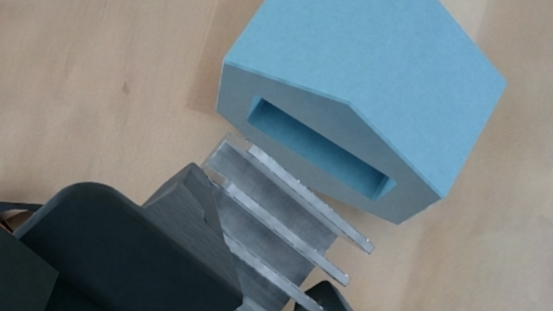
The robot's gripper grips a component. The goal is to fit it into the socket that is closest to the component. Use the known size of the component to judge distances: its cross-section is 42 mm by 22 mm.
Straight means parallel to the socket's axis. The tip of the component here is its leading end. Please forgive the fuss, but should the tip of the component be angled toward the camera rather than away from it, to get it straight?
No
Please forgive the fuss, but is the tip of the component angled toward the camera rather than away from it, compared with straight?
Yes
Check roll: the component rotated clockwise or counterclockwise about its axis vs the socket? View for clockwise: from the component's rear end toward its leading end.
Clockwise
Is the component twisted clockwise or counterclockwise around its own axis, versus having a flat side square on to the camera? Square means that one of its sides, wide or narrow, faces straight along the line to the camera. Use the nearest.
Clockwise
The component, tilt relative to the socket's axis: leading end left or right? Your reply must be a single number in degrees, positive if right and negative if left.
6
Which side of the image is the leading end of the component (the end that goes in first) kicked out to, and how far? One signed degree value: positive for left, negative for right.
-6°
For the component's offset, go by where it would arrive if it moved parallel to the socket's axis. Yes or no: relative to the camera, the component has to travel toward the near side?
No
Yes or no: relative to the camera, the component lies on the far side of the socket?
No
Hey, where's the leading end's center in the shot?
(301, 188)
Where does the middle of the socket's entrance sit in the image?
(317, 150)
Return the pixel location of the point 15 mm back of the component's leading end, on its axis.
(263, 236)
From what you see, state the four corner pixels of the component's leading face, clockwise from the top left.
(226, 130), (256, 144), (378, 248), (337, 224)
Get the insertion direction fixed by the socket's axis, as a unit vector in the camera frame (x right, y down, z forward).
[0.53, -0.80, 0.30]
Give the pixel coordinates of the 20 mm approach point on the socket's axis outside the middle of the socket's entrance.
(279, 211)
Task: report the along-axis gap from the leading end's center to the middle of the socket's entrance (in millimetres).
15.2
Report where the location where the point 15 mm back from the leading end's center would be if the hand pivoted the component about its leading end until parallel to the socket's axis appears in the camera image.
(269, 239)
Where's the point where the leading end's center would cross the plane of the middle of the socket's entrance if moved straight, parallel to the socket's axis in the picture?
(331, 139)
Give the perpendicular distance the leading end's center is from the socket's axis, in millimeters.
12.6
